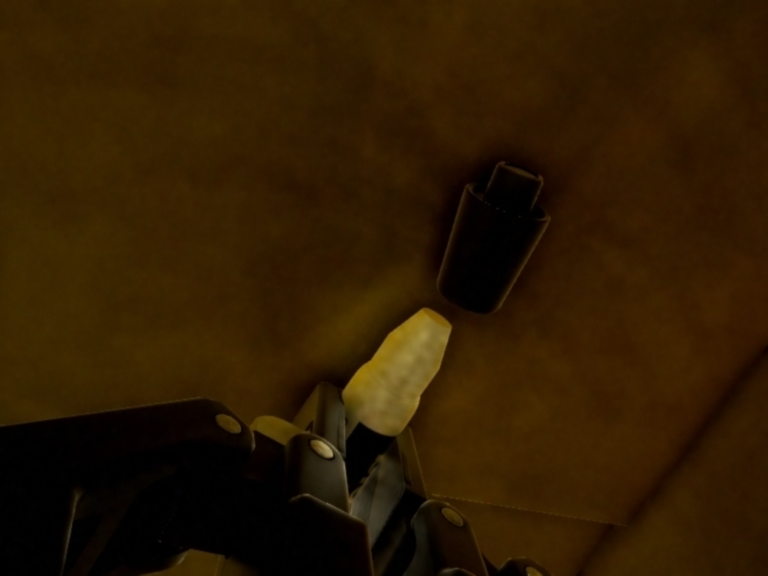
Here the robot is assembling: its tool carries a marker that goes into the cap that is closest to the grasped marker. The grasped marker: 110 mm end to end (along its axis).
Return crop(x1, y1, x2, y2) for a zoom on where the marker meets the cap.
crop(320, 270, 560, 510)
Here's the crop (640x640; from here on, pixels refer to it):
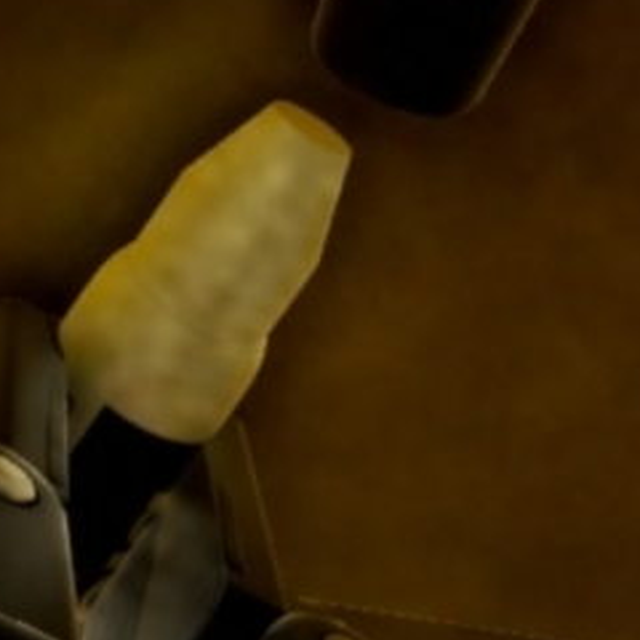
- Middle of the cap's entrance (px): (395, 64)
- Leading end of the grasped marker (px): (313, 127)
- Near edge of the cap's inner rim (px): (382, 99)
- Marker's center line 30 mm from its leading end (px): (130, 388)
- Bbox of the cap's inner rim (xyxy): [314, 20, 475, 113]
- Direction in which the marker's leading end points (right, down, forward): [0.53, -0.81, -0.25]
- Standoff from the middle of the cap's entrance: 7.8 mm
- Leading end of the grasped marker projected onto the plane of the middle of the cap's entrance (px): (344, 52)
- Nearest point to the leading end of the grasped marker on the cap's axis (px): (363, 139)
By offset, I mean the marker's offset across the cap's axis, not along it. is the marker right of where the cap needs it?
no
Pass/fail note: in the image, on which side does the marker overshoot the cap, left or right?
Left
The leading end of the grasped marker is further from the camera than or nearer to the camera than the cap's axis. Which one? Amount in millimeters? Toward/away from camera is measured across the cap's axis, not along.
Nearer, 1.7 mm
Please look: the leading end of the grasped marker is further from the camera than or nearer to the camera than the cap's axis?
Nearer
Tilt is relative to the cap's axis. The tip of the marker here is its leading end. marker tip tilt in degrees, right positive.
12
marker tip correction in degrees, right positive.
-12
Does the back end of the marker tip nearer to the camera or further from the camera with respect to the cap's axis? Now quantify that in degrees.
Nearer, 13°
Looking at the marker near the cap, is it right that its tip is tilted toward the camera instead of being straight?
No
